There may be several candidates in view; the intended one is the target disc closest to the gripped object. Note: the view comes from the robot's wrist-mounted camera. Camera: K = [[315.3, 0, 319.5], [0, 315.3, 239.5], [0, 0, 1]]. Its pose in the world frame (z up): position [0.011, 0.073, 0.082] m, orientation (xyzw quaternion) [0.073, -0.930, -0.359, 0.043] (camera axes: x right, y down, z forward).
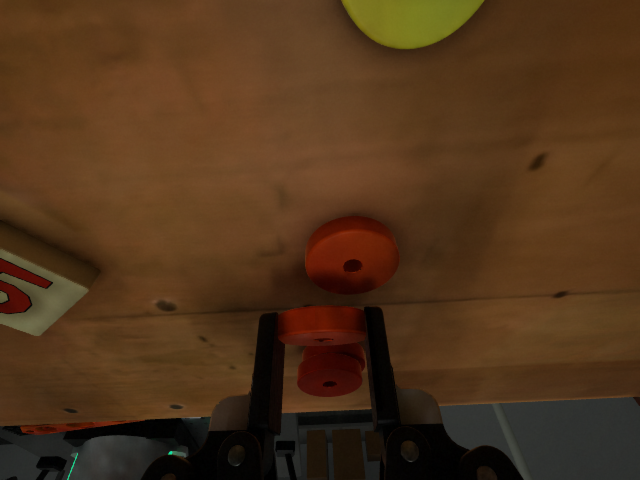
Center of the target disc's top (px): [352, 266]
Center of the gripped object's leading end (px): [322, 316]
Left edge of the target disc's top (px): [305, 270]
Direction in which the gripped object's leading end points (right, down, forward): [-0.03, -0.90, 0.44]
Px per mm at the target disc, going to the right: 2.5
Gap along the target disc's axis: 12.6 mm
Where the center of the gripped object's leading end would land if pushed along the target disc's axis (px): [321, 291]

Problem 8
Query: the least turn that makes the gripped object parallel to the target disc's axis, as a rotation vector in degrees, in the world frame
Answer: [21, 4, 0]

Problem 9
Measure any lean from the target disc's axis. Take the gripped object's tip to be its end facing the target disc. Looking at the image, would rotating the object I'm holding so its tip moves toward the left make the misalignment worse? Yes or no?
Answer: No

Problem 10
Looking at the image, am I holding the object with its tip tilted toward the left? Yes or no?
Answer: No

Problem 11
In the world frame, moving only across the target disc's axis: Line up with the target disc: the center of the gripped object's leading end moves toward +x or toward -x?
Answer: -x

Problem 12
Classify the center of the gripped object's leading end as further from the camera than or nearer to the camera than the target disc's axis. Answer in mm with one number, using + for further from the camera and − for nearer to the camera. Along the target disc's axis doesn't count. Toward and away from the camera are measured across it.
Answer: 14.0

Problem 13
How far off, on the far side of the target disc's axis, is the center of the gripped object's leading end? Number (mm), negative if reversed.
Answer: 14.0

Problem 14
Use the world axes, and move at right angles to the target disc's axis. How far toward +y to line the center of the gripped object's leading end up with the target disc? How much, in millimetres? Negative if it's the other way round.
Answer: -17.1

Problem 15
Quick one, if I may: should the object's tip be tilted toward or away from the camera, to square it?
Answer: Away

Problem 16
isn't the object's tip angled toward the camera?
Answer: yes

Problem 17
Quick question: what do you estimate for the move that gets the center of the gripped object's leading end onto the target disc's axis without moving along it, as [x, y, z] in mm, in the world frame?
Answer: [-9.7, -17.1, 0.0]

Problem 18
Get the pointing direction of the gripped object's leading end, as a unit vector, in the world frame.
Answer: [0.07, -0.37, -0.93]

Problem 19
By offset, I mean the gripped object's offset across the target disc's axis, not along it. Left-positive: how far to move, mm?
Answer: -13.7 mm
